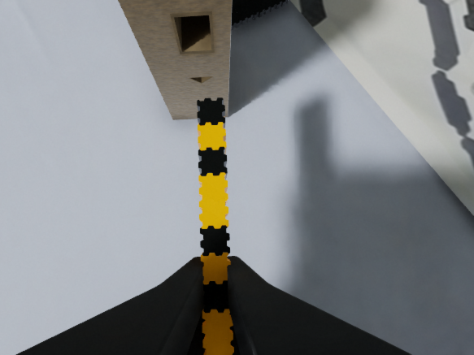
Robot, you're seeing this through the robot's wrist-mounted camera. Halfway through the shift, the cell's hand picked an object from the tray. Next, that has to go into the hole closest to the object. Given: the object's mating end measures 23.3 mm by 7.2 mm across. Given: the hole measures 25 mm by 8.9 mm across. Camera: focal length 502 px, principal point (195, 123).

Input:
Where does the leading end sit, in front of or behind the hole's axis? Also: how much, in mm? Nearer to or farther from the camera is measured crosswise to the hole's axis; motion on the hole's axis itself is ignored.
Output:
5 mm behind

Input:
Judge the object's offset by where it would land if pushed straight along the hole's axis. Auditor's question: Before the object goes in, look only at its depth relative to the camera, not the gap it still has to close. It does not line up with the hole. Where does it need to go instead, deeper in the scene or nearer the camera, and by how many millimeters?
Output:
Nearer the camera, 5 mm

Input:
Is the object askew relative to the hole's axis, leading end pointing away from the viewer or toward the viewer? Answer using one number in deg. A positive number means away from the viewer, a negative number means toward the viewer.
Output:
0

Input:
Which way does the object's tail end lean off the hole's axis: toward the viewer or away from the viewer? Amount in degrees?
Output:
0 degrees

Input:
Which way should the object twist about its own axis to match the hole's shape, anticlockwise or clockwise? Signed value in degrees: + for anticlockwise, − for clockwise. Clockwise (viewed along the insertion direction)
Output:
1

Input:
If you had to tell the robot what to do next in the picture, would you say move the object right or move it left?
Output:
I'd say move it left.

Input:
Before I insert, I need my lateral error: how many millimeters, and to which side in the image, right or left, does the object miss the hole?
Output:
4 mm, right
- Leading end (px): (210, 108)
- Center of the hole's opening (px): (194, 35)
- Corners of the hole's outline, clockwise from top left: (173, 17), (209, 15), (211, 50), (181, 51)
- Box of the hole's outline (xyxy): [173, 15, 211, 51]
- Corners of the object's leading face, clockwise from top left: (196, 97), (223, 97), (222, 117), (199, 118)
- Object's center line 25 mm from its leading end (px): (212, 200)
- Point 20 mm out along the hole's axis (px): (197, 105)
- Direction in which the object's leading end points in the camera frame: [-0.02, -0.98, 0.22]
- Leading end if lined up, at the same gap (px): (197, 105)
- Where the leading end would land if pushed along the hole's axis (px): (207, 40)
